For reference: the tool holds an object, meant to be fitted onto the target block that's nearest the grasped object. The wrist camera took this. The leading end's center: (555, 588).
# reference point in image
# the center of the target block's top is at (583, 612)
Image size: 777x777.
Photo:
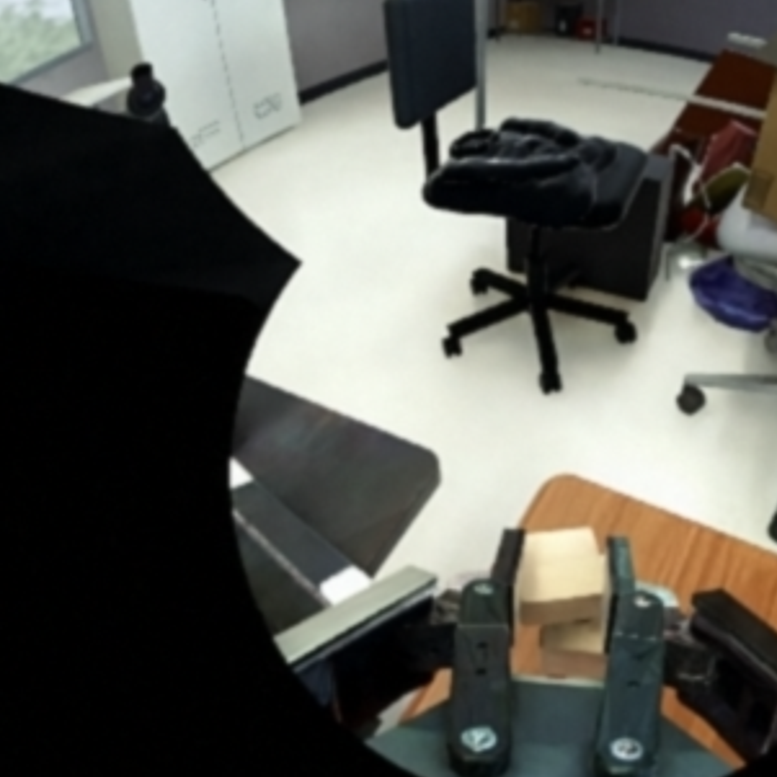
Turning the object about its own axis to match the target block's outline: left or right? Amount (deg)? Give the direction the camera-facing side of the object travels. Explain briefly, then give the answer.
Across its leading end, its midline runs from (513, 593) to (597, 583)
Matched to the target block, that would run from (513, 584) to (598, 592)
So it's rolled about 15° right
Answer: 15 degrees left

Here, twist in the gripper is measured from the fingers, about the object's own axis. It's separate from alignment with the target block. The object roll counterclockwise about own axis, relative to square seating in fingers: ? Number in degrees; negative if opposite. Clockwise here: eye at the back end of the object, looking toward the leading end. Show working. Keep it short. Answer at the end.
Across its leading end, its midline runs from (513, 593) to (597, 583)
Square in the fingers, that would run from (513, 585) to (598, 591)
So it's rolled about 15° counterclockwise
Answer: 15

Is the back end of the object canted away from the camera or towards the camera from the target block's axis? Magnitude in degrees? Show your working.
Leading end at (555, 588)
10 mm back along its center line: (557, 571)
If it were straight, that would be at (556, 575)
The difference has a component of 4.4 px away from the camera
At about 2.61 px/mm, that's 4.4 / 2.61 = 1.7 mm
Its back end leans asin(1.7 / 10) = 10° that way, so its leading end points towards the camera
Answer: 10 degrees away

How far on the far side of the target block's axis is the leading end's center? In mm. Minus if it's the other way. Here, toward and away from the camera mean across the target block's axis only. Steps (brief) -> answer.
Leading end at (555, 588), target block at (583, 612)
Gap along the axis ≈ 9.6 mm
Pushed straight on, it lands at (554, 600)
Its miss has a component of 8.0 px away from the camera
Scale that way ≈ 2.48 px/mm
Offset = 8.0 / 2.48 = 3.2 mm
Answer: 3.2
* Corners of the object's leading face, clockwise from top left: (507, 561), (587, 552), (607, 616), (519, 628)
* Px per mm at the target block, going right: 2.8
